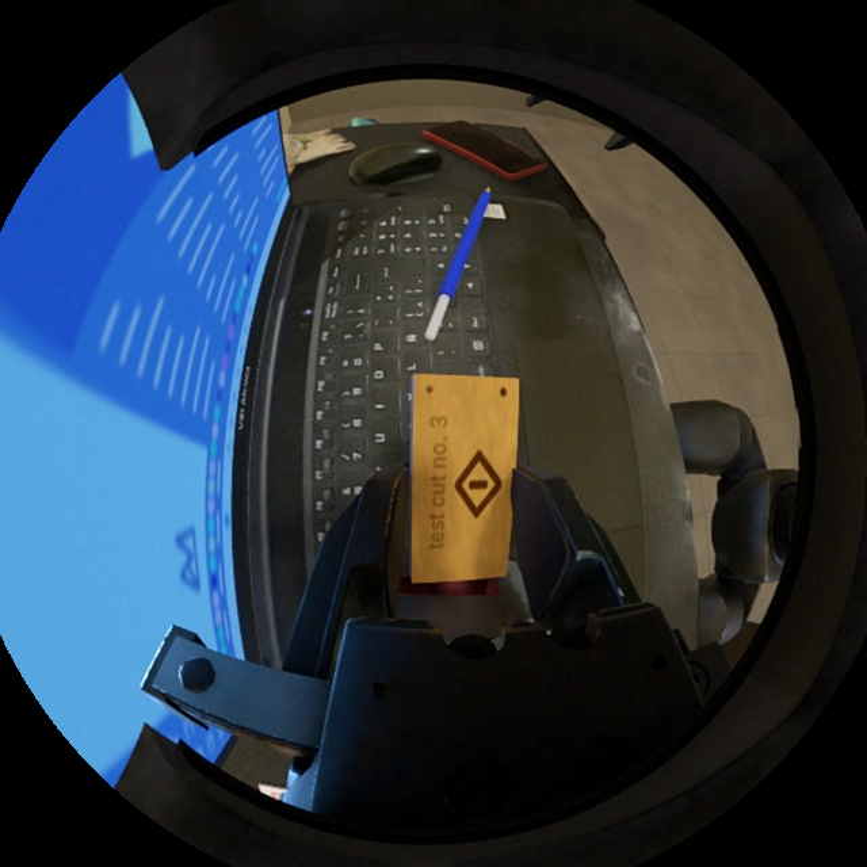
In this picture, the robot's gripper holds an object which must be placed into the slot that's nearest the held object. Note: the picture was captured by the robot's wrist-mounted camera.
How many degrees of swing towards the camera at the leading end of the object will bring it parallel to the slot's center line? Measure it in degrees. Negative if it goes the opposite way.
-1.6
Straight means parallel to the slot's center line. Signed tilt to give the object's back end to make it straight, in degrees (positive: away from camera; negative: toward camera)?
-1.6°
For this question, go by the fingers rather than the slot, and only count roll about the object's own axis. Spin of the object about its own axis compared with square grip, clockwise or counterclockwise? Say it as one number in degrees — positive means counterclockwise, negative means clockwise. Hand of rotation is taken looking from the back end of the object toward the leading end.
9.5
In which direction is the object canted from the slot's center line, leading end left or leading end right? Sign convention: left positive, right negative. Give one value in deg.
-1.3
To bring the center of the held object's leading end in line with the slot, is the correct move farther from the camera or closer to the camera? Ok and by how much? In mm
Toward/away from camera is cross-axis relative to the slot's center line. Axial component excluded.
0.6 mm farther
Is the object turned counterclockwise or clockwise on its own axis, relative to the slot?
Counterclockwise
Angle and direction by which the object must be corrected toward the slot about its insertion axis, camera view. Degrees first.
7.4° clockwise
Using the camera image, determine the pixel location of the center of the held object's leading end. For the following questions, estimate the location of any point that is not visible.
(457, 574)
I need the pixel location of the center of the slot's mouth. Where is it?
(442, 586)
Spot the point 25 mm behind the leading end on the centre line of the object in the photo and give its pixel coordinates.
(461, 509)
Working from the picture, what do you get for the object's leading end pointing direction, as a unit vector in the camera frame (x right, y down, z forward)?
[-0.02, 1.00, 0.10]
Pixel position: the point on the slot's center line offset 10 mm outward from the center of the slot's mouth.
(444, 563)
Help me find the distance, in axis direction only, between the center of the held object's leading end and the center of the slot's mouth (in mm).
5.9
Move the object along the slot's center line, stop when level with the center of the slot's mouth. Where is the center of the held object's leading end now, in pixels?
(456, 588)
